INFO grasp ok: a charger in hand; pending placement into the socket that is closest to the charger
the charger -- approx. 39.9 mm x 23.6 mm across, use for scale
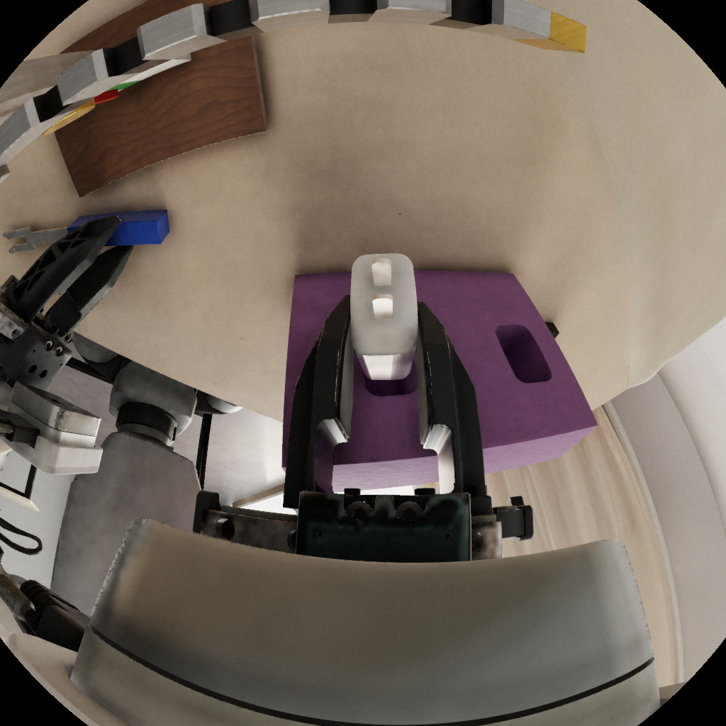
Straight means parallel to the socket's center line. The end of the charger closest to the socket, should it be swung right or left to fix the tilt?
It should be swung left.

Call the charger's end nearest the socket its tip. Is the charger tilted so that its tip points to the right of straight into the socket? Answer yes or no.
yes

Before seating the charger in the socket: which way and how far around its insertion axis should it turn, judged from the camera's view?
counterclockwise 6°

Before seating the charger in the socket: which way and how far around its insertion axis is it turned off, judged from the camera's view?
clockwise 6°

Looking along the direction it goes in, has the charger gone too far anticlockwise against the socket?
No

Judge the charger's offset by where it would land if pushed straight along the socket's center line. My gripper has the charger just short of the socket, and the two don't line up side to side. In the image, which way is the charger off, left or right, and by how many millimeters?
Left, 2 mm

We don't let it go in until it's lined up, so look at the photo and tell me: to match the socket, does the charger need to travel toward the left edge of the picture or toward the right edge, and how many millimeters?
Toward the right edge, 2 mm

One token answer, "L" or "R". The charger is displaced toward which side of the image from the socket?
L

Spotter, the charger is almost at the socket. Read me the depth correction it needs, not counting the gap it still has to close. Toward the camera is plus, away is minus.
+4 mm

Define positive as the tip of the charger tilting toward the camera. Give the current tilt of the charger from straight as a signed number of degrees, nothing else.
-25

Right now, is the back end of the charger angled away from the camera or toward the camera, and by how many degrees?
Toward the camera, 25 degrees
